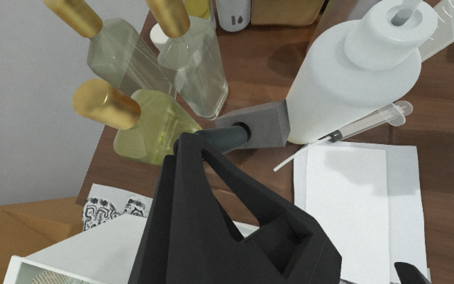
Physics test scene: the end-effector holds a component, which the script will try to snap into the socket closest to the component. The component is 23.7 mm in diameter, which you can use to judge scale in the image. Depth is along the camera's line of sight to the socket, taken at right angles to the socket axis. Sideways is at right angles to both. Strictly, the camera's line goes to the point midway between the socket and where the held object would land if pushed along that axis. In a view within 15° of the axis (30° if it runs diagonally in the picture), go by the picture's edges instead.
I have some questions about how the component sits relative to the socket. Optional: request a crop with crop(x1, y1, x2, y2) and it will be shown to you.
crop(180, 80, 280, 180)
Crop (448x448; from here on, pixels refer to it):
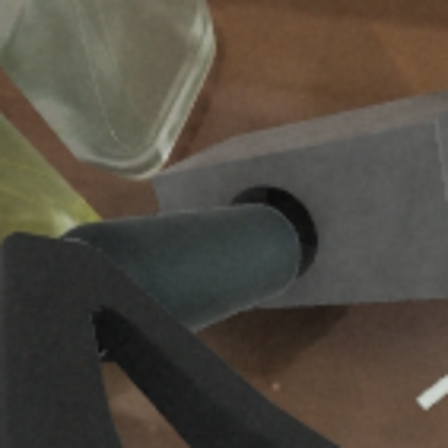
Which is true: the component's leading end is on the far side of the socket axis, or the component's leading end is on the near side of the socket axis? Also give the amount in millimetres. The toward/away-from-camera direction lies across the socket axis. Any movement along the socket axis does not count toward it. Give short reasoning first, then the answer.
Leading end at (257, 251), socket at (268, 236)
Gap along the axis ≈ 2.6 mm
Pushed straight in, it lands at (261, 248)
Its miss has a component of 13.0 px to the far side
Scale that way ≈ 3.47 px/mm
Offset = 13.0 / 3.47 = 3.7 mm
Answer: 3.7 mm to the far side
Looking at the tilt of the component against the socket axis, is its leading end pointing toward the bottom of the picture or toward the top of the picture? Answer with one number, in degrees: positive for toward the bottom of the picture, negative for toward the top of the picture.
+11
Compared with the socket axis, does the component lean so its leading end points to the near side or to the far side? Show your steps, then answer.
Leading end at (257, 251)
30 mm back along its center line: (195, 267)
If it were straight, that would be at (198, 302)
The difference has a component of 17.8 px to the near side
At about 3.77 px/mm, that's 17.8 / 3.77 = 4.7 mm
Its rear end leans asin(4.7 / 30) = 9° that way, so its leading end points to the far side
Answer: far side
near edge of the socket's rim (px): (304, 205)
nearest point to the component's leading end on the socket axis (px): (264, 239)
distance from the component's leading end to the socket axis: 3.9 mm
